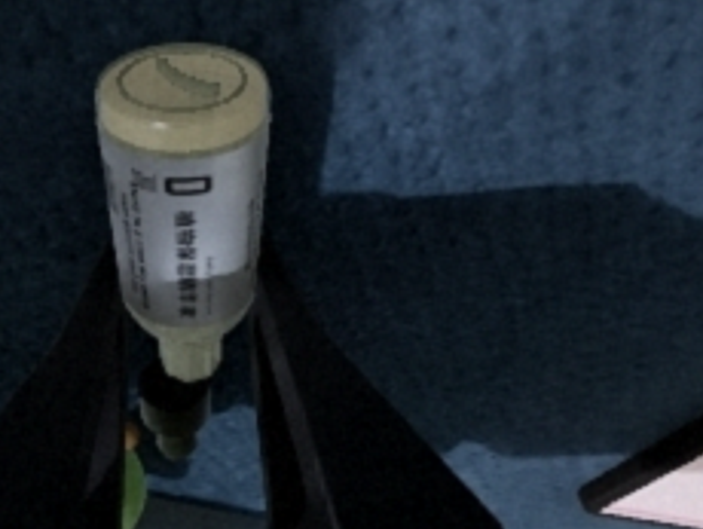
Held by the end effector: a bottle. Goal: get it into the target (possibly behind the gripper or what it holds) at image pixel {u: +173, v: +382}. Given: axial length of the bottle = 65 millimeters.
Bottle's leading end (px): (190, 358)
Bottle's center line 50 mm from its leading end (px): (184, 164)
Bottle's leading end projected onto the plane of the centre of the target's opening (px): (191, 389)

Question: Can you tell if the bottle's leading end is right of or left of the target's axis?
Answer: Right

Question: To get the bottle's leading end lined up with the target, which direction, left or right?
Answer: Left

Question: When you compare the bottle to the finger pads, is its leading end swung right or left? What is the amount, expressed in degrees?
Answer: 0°

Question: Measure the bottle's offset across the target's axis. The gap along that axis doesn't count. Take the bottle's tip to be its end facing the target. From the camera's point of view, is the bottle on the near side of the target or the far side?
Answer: The near side.
